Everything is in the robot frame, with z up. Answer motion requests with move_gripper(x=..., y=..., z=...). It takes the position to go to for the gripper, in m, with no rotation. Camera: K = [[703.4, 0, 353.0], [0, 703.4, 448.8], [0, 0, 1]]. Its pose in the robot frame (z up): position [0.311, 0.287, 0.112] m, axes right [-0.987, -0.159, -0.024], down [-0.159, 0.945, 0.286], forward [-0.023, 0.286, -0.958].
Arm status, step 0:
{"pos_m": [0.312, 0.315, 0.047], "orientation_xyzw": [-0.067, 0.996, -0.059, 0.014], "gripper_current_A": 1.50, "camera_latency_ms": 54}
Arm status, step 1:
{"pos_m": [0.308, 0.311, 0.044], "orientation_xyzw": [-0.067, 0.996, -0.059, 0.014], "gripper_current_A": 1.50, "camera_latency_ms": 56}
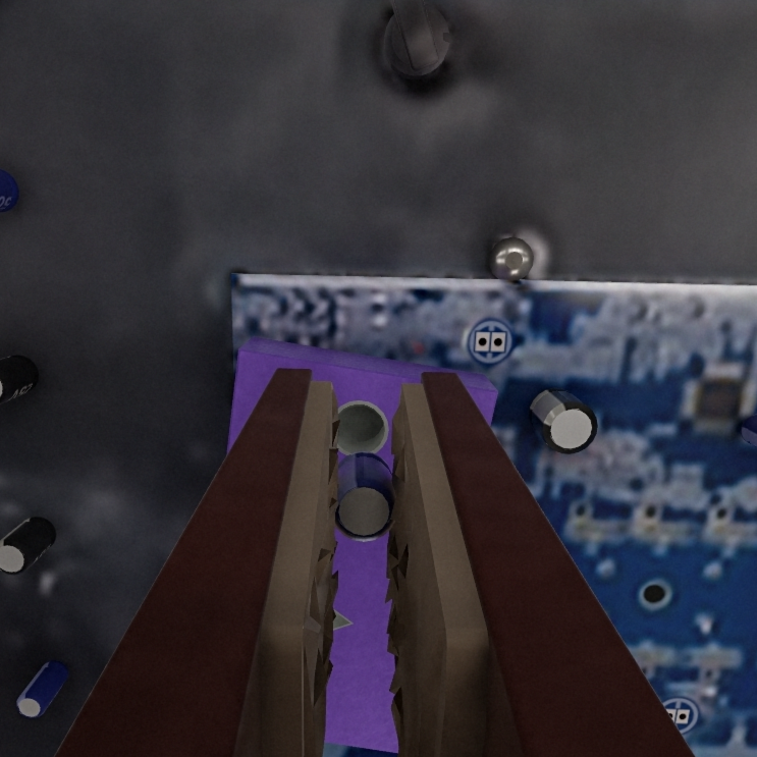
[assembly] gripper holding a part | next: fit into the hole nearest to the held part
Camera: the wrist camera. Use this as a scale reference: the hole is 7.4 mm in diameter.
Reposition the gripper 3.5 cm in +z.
move_gripper(x=0.308, y=0.311, z=0.079)
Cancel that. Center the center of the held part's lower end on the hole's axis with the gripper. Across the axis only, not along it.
move_gripper(x=0.309, y=0.313, z=0.044)
